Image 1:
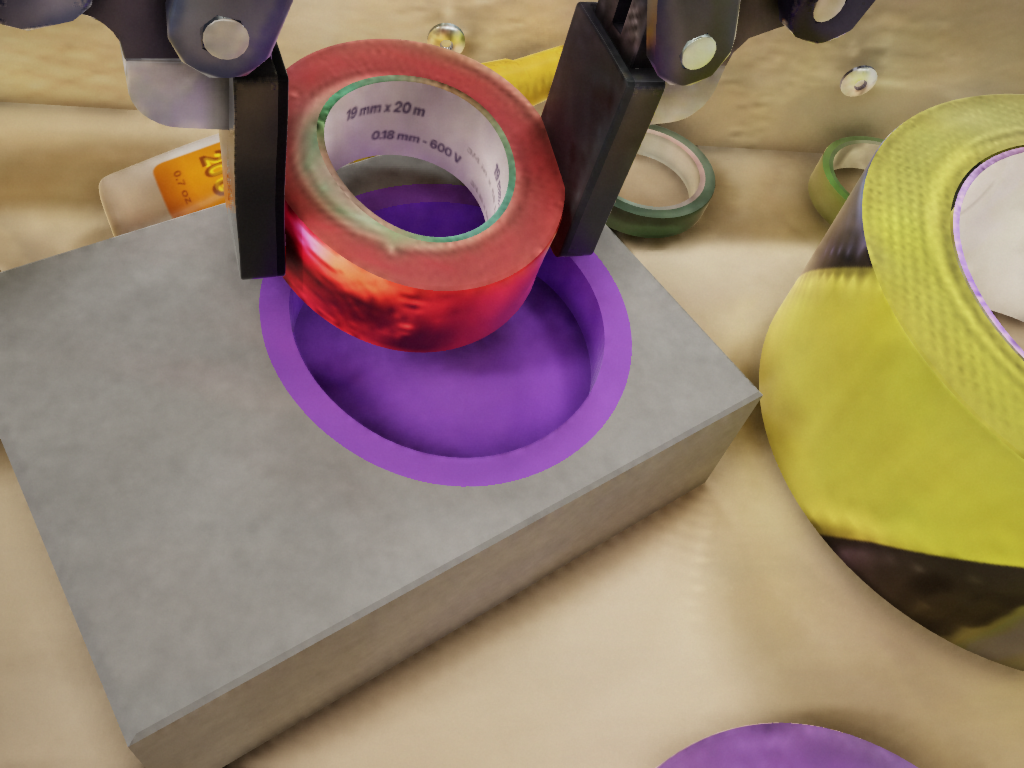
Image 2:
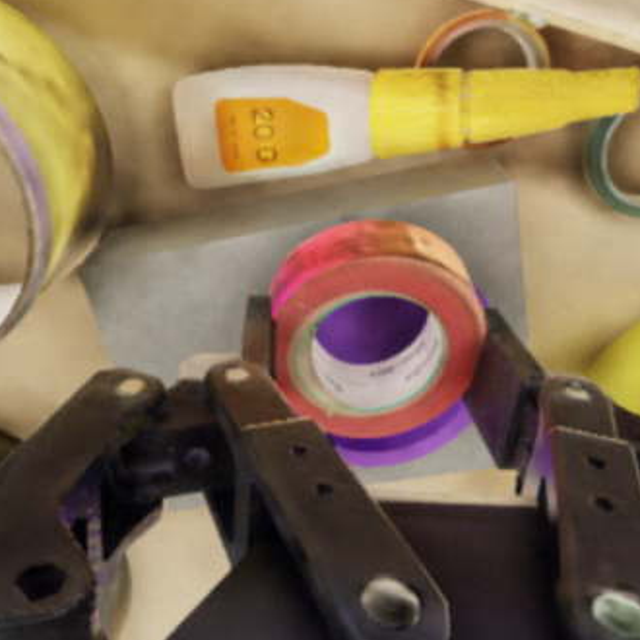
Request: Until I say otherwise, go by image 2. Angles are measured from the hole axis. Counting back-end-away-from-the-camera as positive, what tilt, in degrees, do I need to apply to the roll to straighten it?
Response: -9 degrees
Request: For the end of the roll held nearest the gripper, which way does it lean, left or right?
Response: right
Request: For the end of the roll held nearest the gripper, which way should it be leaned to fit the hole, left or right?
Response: left
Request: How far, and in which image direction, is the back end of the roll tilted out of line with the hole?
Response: 2° to the right
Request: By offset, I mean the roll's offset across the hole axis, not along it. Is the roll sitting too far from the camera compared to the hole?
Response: No
